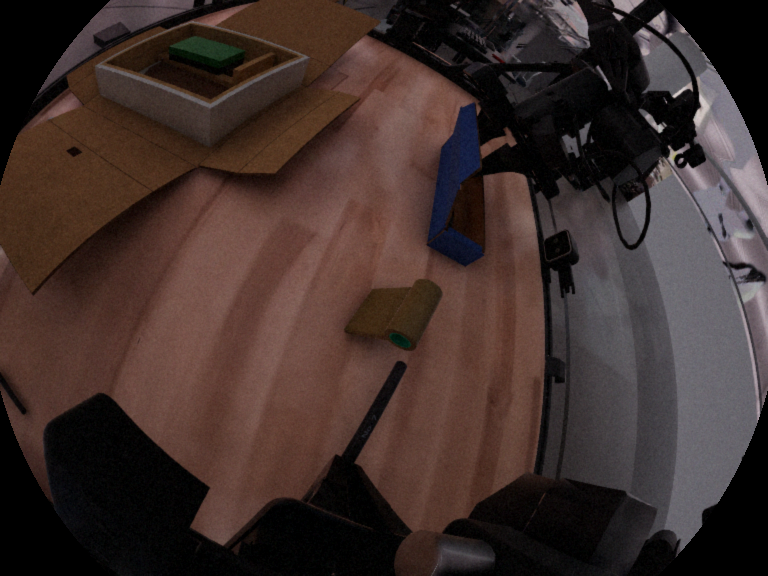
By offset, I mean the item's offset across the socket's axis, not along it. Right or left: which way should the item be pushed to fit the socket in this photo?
It should be pushed to the left.
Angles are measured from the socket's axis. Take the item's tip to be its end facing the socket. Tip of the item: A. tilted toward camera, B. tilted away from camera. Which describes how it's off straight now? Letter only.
A
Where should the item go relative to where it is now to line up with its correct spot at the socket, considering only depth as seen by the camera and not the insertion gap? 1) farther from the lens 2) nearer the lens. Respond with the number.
2
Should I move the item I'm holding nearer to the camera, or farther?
I should move it nearer.
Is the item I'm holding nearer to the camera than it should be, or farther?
It's farther than it should be.
